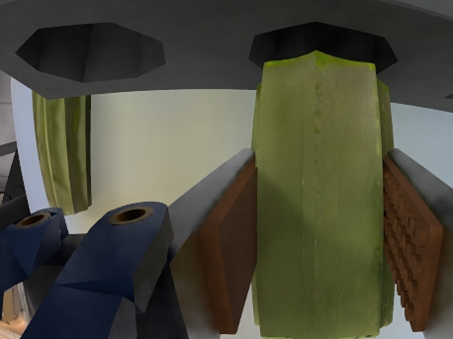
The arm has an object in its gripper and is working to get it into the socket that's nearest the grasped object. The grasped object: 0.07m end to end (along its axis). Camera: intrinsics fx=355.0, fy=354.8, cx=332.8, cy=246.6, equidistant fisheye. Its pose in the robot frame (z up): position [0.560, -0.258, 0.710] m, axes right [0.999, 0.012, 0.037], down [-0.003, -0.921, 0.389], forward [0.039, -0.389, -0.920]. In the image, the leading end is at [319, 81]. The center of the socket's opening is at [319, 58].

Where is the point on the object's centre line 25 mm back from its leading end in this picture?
[319, 163]
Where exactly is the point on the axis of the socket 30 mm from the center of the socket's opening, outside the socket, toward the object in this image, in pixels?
[319, 155]
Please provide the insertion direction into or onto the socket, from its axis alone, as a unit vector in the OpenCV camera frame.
[0.00, -0.99, -0.12]
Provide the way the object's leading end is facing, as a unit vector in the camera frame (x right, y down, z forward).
[0.00, -1.00, -0.01]
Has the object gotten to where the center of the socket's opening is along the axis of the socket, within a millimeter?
No
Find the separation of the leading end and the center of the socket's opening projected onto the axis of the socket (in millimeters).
7.7
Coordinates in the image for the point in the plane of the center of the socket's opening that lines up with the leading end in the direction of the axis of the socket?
[320, 57]
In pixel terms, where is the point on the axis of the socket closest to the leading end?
[319, 81]
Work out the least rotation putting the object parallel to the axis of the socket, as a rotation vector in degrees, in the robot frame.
[7, 0, 0]
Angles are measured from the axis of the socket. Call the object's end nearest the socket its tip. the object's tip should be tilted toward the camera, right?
yes
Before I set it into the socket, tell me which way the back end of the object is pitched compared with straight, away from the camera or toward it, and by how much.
Toward the camera by 7°
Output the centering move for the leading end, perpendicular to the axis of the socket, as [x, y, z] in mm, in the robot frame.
[0.0, 0.0, -0.1]
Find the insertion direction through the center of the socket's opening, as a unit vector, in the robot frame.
[0.00, 0.96, -0.27]
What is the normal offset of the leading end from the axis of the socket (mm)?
0.1
